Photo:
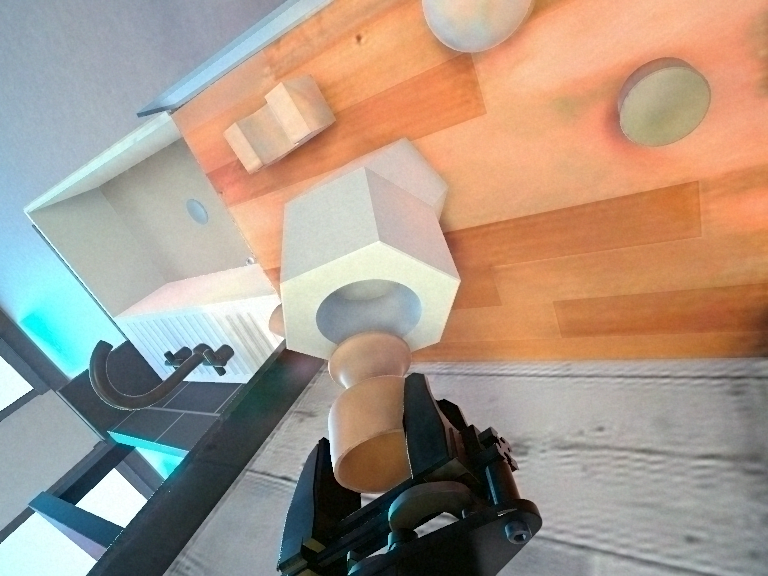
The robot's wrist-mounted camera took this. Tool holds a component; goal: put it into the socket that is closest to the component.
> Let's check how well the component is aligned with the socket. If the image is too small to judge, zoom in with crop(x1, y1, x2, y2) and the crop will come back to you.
crop(210, 190, 490, 470)
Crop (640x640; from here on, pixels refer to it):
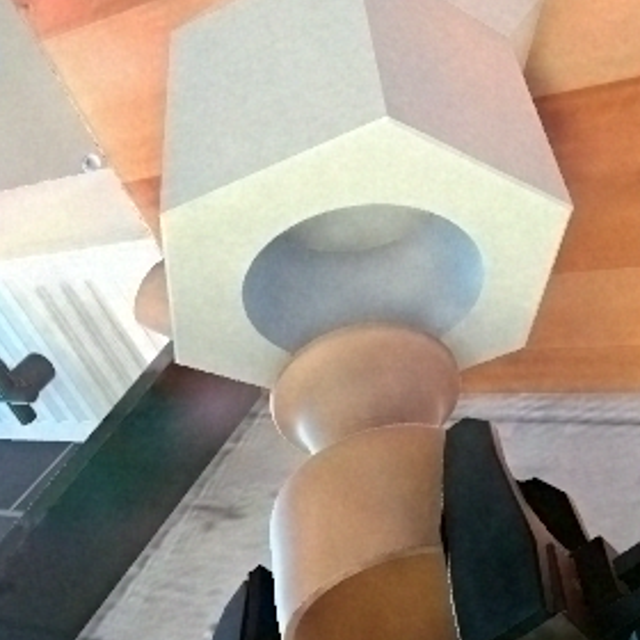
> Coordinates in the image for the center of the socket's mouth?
(365, 290)
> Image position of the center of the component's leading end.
(366, 392)
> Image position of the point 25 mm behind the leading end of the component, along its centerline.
(385, 483)
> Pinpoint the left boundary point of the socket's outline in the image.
(243, 308)
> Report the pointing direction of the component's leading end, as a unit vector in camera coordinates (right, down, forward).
[-0.18, -0.58, 0.79]
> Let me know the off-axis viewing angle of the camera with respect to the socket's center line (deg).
50
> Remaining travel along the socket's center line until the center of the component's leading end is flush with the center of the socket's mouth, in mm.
4 mm
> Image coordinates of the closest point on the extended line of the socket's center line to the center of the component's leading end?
(367, 305)
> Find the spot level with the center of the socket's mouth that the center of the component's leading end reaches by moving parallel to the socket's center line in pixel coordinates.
(364, 378)
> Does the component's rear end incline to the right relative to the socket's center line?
yes
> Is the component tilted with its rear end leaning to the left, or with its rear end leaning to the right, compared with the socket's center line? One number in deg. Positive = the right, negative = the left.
3
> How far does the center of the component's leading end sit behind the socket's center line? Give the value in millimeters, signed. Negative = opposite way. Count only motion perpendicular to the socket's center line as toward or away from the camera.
31
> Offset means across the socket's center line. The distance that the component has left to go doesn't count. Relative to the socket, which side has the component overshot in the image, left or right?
Left
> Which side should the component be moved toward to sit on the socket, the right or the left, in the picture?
right
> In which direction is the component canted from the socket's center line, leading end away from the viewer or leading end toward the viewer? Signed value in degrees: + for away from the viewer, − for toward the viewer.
9
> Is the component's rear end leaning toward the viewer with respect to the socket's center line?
yes
